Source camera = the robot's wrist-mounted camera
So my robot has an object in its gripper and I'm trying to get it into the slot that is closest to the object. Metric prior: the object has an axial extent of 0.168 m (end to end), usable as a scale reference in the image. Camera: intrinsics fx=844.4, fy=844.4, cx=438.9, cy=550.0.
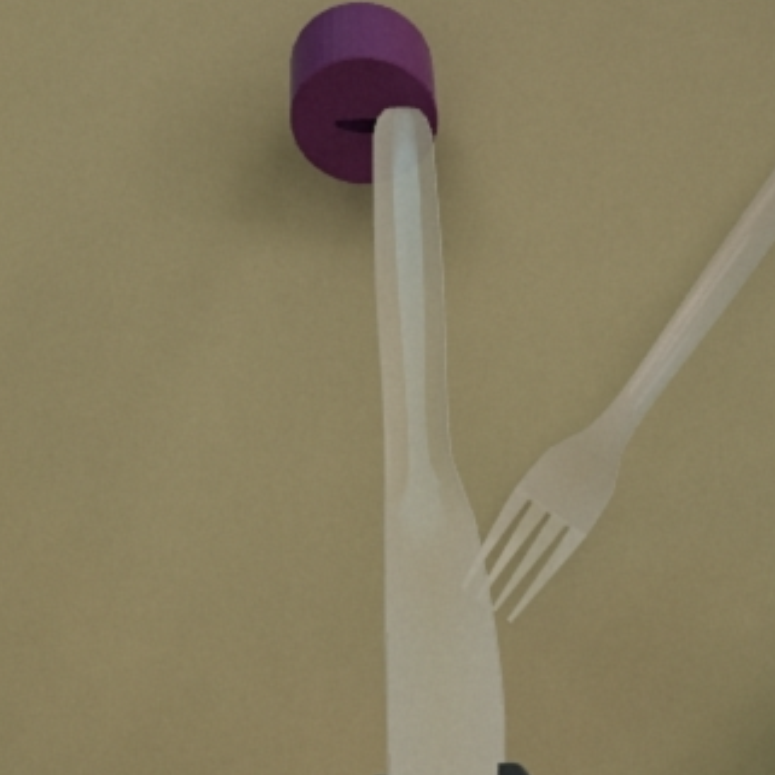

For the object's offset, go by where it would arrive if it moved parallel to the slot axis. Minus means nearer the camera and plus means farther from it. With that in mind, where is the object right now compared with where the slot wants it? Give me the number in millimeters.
-6 mm
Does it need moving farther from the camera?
Yes.
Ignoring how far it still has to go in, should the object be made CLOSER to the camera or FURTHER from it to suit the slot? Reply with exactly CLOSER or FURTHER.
FURTHER
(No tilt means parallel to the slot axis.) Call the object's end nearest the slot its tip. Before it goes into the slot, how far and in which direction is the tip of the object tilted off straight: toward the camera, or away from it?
4° away from the camera
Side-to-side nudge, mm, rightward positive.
-8 mm
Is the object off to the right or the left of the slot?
It's off to the right.
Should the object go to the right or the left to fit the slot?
It should go to the left.
